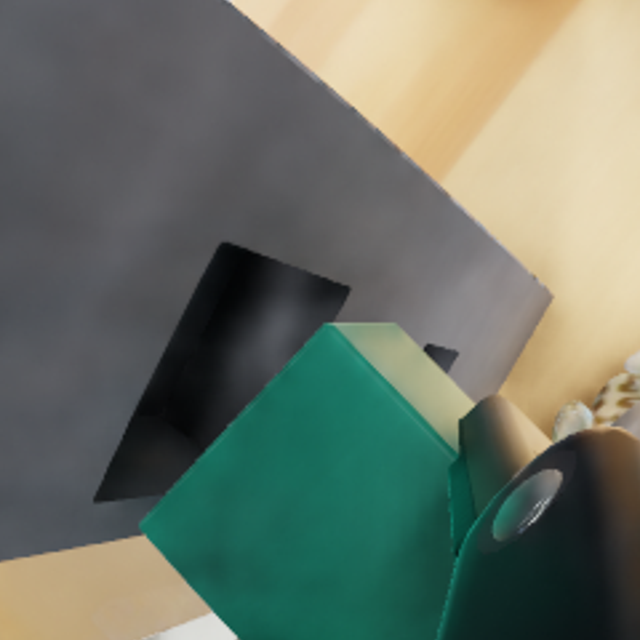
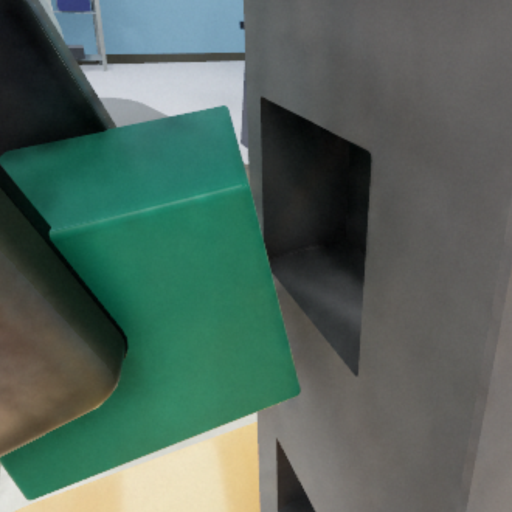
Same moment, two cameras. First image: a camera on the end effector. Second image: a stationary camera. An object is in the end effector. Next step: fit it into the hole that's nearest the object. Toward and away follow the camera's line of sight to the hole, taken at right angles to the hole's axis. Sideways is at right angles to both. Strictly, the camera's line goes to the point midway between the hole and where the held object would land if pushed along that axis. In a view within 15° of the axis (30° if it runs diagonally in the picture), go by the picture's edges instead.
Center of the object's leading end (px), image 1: x=276, y=413
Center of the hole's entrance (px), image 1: x=234, y=384
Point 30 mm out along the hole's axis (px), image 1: x=444, y=536
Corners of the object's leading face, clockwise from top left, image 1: x=326, y=319, x=393, y=320, x=245, y=473, x=134, y=526
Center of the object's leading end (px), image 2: x=260, y=233
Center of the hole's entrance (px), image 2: x=303, y=222
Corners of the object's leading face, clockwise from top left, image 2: x=227, y=103, x=249, y=183, x=302, y=397, x=266, y=260
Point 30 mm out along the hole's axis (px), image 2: x=53, y=285
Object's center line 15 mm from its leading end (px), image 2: x=143, y=267
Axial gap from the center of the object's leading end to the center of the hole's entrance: 6.6 mm
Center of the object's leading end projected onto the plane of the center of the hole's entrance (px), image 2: x=304, y=222
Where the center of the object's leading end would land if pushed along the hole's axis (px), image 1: x=234, y=382

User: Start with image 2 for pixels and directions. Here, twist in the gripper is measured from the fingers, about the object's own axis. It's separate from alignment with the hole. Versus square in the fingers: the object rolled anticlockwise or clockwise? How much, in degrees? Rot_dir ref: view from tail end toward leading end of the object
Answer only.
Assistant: 1° clockwise

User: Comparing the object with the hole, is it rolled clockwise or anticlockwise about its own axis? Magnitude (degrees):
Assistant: 0°

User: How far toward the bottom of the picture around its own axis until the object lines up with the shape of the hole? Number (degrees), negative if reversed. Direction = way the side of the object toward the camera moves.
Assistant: 0

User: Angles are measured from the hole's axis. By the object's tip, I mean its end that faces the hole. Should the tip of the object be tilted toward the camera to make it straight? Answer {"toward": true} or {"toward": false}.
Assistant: {"toward": false}

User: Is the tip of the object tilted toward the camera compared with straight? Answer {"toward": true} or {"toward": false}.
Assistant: {"toward": true}
